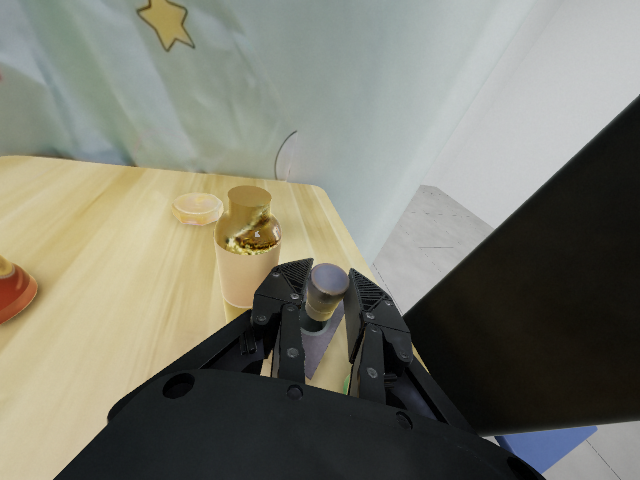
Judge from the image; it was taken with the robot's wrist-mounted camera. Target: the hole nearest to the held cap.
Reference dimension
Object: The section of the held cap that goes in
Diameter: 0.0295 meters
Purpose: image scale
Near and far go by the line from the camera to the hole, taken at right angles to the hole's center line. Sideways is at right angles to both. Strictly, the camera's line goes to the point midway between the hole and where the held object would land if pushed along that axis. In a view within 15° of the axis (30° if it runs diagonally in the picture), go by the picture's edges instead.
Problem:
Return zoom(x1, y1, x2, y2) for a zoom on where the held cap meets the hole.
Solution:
zoom(260, 250, 360, 350)
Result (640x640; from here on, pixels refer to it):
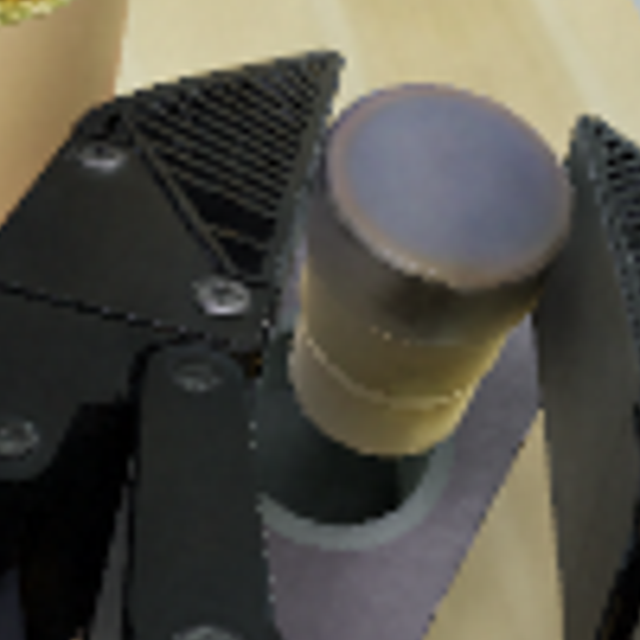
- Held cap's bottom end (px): [379, 371]
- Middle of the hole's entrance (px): [333, 419]
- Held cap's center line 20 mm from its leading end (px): [406, 291]
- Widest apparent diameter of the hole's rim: 213 px
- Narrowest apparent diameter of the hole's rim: 191 px
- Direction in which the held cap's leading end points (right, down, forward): [-0.19, 0.77, 0.61]
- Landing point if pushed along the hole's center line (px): [353, 426]
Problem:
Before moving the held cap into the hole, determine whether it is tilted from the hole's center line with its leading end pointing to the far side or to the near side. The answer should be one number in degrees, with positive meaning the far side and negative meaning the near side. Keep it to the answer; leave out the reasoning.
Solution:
-1.2
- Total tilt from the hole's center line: 4.0°
